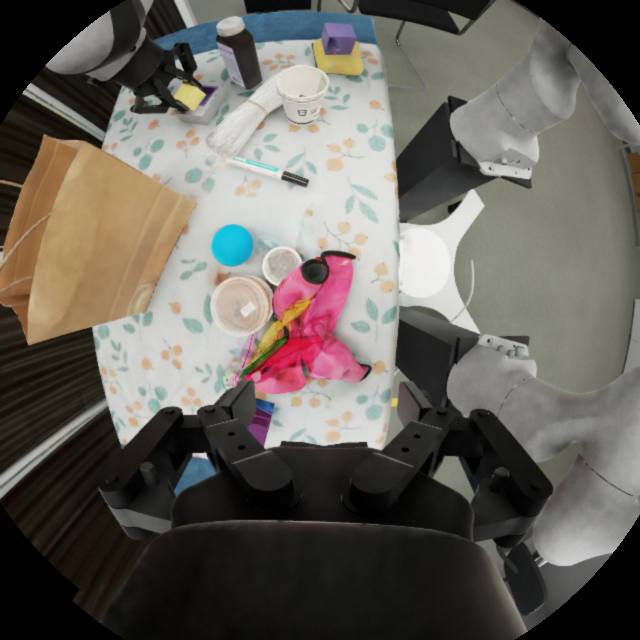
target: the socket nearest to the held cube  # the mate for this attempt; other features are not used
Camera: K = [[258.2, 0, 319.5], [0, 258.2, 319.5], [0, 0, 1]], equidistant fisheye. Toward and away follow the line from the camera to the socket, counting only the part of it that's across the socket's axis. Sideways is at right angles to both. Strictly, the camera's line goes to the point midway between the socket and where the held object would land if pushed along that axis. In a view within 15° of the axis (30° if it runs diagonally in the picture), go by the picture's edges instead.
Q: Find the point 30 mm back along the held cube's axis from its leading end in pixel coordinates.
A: [184, 94]

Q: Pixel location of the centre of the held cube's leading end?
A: [193, 100]

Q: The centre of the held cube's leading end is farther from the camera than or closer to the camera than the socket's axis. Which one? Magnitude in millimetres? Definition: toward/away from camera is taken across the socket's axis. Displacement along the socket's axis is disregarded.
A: Hard to tell from this view: somewhere between 19.0 mm closer and 6.0 mm closer. A closer look or another angle would help.

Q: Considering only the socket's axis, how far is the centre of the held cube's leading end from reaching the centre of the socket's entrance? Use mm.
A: Can't tell exactly at this size: probably 0 to 17 mm. A closer look would settle it.

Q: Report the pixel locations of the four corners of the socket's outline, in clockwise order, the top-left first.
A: [197, 86], [215, 88], [204, 104], [186, 102]

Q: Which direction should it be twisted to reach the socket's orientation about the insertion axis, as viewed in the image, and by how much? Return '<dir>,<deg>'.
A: counterclockwise,10

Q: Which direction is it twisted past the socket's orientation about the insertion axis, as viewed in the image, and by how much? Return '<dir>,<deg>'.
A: clockwise,10

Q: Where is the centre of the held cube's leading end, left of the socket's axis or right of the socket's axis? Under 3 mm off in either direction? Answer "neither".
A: Left

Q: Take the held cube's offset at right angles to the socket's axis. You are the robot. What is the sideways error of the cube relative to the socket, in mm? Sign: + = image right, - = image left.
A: -16.2 mm

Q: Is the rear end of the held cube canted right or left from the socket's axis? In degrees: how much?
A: Left, 10 degrees

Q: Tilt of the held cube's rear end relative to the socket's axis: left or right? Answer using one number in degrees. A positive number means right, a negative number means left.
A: -10

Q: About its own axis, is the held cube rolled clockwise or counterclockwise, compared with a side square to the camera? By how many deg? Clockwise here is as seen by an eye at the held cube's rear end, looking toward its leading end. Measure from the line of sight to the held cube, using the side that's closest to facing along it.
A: Counterclockwise, 16 degrees

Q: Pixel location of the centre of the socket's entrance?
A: [200, 95]

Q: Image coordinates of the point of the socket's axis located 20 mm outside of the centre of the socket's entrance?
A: [196, 88]

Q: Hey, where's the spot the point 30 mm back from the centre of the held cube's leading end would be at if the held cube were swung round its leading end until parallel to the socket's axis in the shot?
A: [187, 91]

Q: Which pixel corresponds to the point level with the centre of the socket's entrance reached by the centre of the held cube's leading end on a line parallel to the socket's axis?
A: [194, 101]
